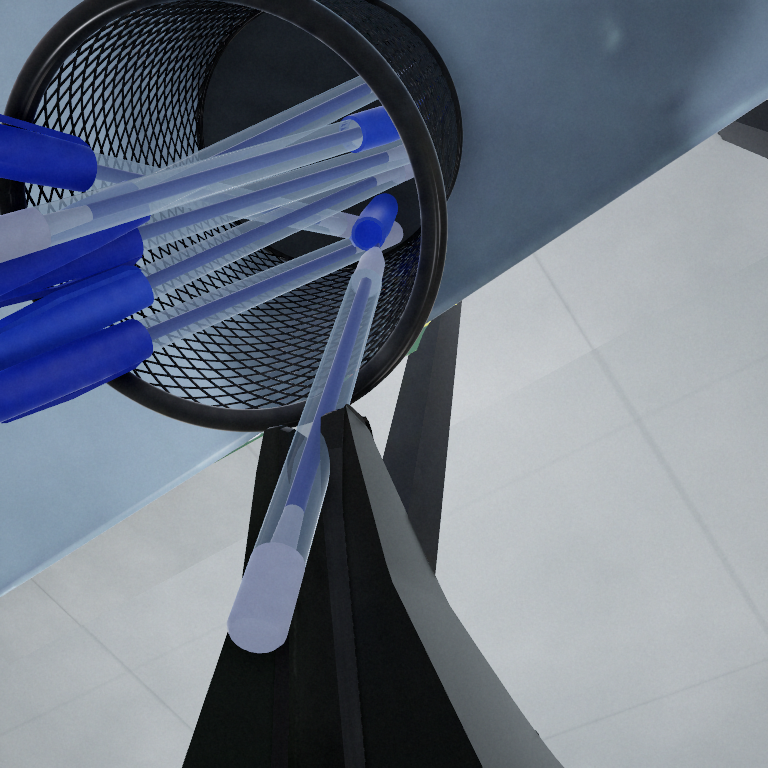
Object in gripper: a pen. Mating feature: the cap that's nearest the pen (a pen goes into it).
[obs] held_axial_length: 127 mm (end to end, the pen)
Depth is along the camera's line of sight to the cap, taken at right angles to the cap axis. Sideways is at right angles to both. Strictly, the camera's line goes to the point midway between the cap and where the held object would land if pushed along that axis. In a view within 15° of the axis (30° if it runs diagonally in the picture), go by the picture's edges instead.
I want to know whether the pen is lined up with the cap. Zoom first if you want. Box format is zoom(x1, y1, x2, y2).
zoom(310, 200, 410, 300)
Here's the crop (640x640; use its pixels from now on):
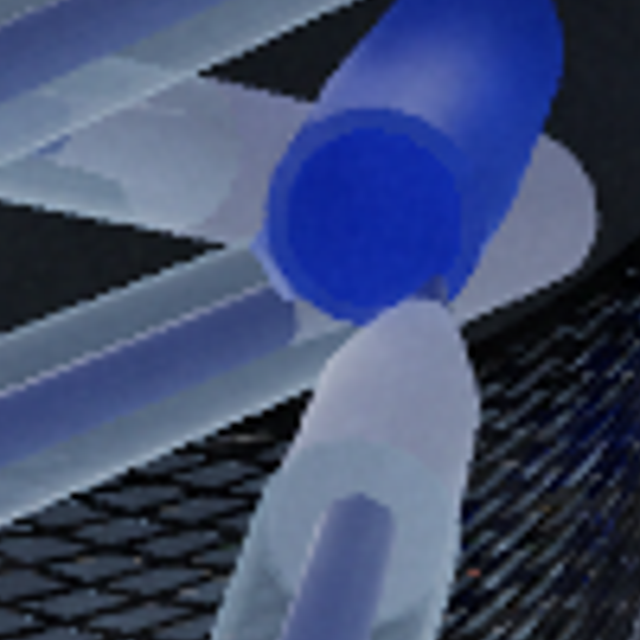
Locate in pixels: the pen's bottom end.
(437,280)
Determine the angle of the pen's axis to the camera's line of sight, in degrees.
23°
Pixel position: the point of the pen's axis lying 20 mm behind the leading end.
(375,476)
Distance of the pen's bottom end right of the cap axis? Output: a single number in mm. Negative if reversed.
+3.5
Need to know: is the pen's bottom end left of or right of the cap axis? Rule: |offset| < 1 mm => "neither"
Right
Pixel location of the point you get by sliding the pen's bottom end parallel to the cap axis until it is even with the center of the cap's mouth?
(447,260)
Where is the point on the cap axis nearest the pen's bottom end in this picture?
(362,238)
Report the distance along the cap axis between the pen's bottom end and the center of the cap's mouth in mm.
3.3 mm
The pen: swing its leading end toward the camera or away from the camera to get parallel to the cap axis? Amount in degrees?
Away, 6°
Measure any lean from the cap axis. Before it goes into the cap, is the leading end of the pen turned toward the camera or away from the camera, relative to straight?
toward
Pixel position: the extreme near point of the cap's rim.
(417,141)
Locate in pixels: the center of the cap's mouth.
(374,219)
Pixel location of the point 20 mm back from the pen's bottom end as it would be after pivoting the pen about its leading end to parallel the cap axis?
(368,412)
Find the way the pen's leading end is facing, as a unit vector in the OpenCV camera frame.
[0.11, -0.53, 0.84]
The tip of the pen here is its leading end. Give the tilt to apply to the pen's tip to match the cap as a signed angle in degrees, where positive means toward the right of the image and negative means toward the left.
+4°
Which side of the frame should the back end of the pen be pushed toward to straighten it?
Left
